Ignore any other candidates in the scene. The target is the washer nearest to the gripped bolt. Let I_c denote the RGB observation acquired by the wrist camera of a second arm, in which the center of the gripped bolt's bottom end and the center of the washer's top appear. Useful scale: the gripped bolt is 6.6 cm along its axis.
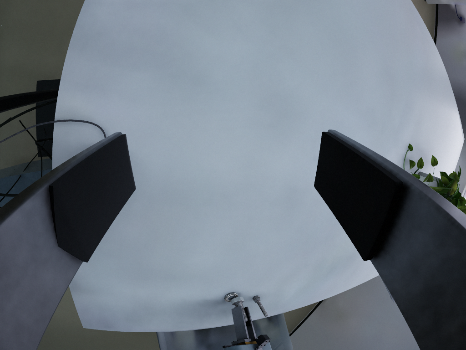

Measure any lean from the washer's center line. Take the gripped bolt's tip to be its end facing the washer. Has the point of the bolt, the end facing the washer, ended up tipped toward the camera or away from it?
Toward the camera
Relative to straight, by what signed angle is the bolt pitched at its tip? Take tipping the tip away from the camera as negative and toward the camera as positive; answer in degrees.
+9°
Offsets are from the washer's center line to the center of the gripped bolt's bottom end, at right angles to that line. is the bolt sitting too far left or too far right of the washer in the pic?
too far right
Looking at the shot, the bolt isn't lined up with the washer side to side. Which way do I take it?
Left
